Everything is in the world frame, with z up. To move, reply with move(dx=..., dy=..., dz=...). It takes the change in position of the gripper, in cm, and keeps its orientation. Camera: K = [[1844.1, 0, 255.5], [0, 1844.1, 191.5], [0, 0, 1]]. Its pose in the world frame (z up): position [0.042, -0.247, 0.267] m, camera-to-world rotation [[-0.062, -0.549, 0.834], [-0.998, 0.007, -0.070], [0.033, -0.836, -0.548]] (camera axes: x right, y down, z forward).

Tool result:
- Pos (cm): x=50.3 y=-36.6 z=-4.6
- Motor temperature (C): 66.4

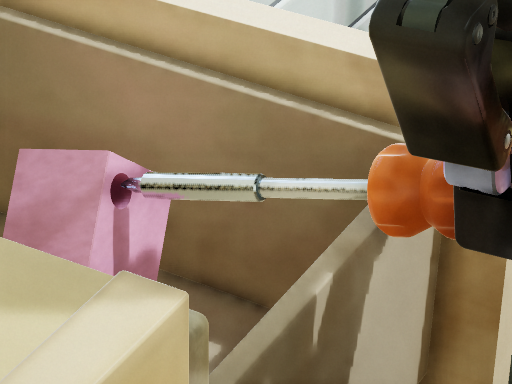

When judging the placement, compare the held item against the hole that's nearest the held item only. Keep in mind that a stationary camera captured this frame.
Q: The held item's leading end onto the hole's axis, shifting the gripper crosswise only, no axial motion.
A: move(dx=-0.1, dy=0.0, dz=-0.2)
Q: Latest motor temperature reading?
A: 66.4 C
